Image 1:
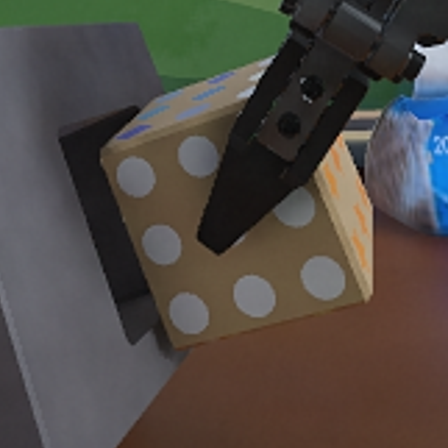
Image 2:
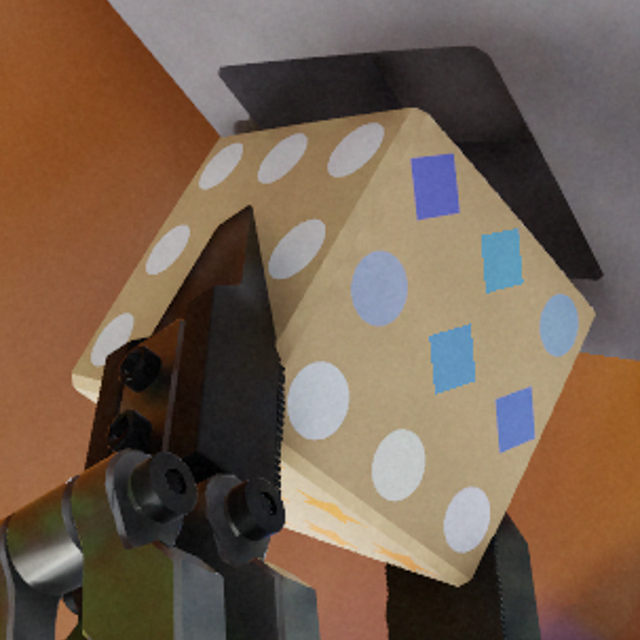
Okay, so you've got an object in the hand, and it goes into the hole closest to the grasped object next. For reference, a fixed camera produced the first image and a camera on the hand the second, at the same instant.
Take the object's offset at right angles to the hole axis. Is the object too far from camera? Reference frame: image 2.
Yes

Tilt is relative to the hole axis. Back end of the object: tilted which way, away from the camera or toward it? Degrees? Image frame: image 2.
Away from the camera, 3.8°

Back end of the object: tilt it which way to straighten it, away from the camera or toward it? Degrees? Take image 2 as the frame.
Toward the camera, 3.8°

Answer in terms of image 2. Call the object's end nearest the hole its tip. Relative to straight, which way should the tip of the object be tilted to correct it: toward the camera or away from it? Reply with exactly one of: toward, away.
away

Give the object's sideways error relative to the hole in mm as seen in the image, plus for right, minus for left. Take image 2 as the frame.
+3 mm

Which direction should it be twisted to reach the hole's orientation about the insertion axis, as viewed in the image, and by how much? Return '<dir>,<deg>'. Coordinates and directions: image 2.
clockwise,10.0

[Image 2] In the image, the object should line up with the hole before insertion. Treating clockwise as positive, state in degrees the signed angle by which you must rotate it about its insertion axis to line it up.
+10.0°
